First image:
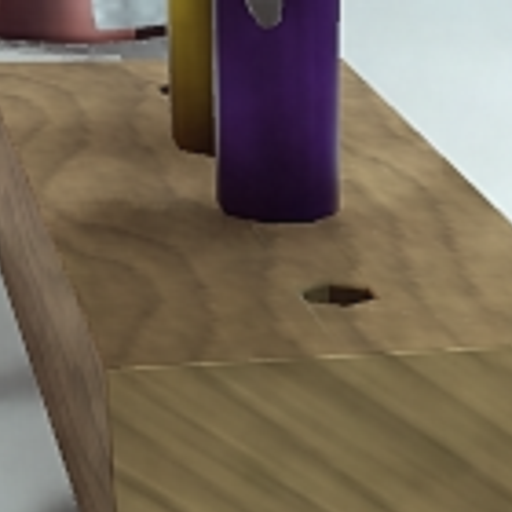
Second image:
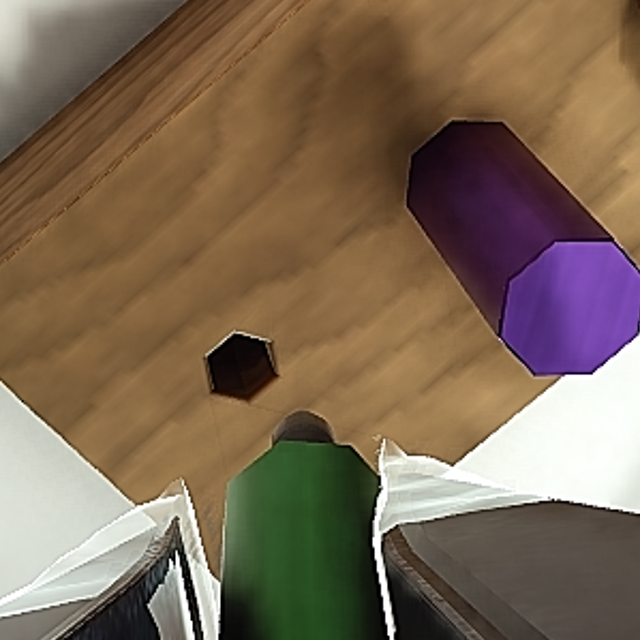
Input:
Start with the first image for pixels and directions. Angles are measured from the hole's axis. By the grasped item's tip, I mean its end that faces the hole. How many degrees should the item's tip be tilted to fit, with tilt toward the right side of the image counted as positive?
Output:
-9°
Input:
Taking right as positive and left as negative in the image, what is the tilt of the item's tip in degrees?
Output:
9°
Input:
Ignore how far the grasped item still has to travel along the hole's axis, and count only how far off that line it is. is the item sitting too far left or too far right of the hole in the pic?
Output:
too far left
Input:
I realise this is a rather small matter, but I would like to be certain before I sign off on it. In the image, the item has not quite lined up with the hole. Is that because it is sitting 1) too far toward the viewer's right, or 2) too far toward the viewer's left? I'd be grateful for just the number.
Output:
2
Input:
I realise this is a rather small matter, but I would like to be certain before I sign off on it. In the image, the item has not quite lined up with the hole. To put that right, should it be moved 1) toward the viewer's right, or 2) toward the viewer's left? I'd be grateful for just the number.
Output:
1
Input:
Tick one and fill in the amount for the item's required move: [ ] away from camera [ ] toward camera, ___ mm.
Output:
Toward camera, 4.6 mm
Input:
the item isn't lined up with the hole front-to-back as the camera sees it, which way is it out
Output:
back, away from the camera
